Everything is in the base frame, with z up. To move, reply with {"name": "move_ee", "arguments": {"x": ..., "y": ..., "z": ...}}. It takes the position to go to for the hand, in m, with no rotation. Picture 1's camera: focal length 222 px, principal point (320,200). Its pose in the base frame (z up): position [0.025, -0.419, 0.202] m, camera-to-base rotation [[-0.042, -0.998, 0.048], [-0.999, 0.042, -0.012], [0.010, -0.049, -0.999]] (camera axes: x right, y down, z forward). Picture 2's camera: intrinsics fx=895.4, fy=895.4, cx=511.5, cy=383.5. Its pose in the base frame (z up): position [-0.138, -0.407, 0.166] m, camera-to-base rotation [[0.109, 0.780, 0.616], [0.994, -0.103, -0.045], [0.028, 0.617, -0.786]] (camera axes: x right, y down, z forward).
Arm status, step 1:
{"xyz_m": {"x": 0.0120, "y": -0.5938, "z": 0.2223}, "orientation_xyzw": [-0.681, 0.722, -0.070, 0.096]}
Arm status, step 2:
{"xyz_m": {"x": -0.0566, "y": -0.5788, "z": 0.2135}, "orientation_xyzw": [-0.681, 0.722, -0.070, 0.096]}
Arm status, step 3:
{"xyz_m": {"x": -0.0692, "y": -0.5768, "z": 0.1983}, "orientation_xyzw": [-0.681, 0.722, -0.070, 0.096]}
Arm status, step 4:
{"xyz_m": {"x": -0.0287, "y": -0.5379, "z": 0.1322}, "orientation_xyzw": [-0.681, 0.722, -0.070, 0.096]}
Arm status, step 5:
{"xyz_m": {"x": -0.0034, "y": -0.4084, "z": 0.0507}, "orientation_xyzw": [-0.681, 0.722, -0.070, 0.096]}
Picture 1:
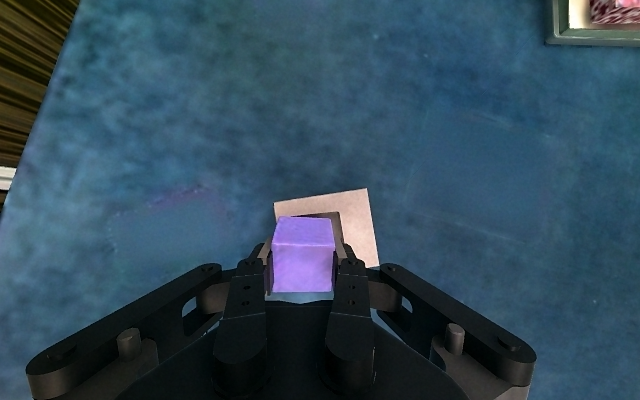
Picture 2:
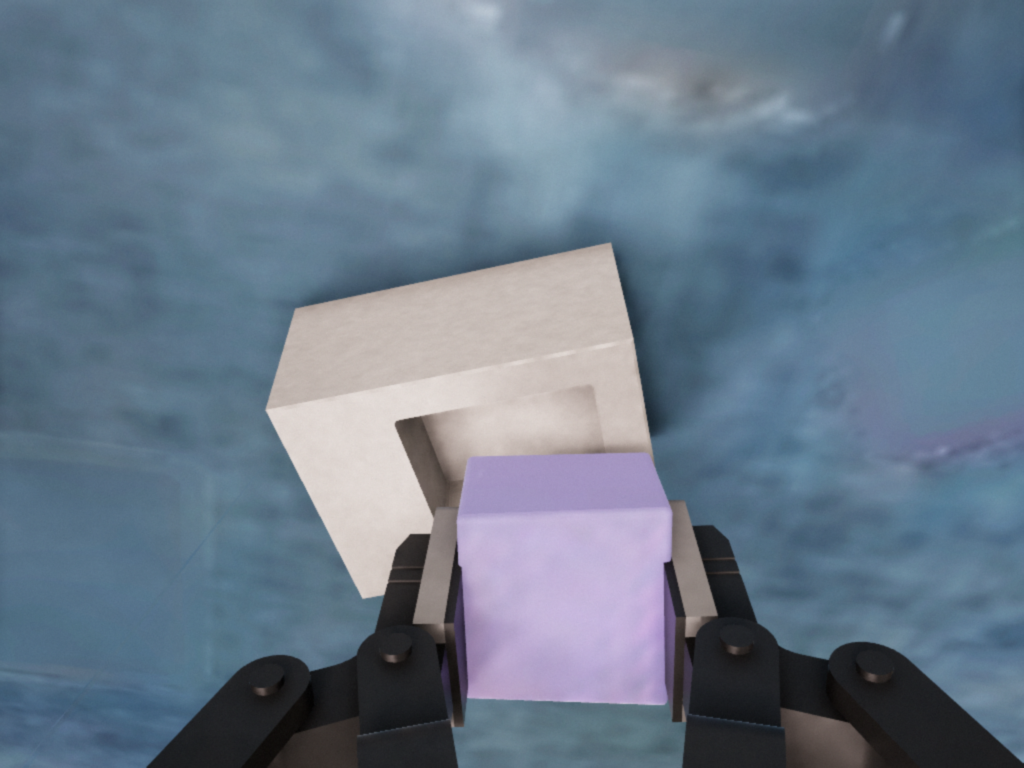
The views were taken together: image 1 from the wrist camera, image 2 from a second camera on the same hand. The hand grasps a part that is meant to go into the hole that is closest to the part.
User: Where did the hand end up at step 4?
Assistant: {"x": -0.0287, "y": -0.5379, "z": 0.1322}
